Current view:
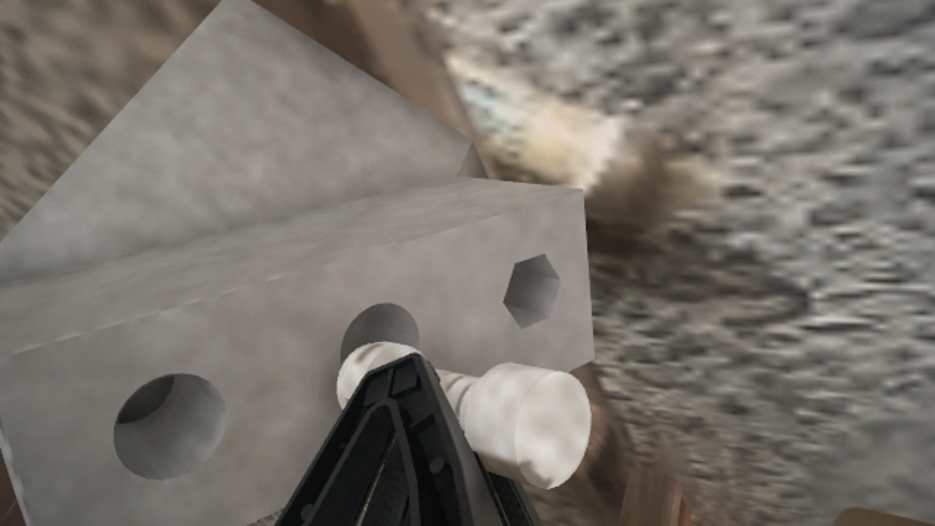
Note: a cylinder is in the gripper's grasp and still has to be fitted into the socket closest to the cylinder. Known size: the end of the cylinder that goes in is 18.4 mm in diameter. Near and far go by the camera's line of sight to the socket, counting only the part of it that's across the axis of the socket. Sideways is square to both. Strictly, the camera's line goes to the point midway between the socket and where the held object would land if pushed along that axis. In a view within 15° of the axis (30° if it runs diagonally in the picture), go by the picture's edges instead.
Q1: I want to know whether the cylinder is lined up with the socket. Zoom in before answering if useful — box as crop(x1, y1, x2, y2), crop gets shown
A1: crop(220, 76, 670, 526)
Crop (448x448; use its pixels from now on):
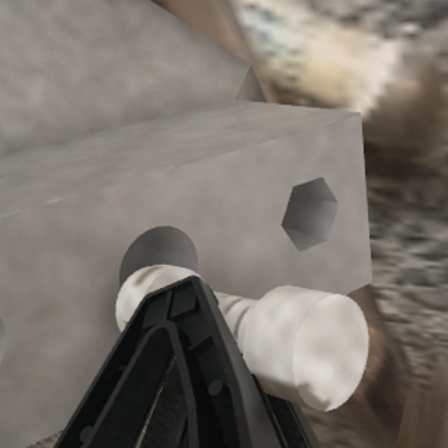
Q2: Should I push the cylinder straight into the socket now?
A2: Not yet. Swing the cylinder's tail end 8 degrees toward the bottom of the picture, pivoting on its leading end. Shift the cylinder 7.8 mm toward the top of the picture and 0.7 mm to the far side. Then slide it straight in.
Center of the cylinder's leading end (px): (148, 305)
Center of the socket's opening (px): (160, 271)
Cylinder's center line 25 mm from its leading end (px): (224, 324)
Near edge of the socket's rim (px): (125, 252)
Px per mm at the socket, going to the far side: 3.7
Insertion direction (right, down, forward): [-0.61, -0.15, 0.77]
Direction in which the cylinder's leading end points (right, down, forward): [-0.68, -0.03, 0.73]
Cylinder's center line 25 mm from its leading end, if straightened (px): (215, 342)
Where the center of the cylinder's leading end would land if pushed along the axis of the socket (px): (141, 301)
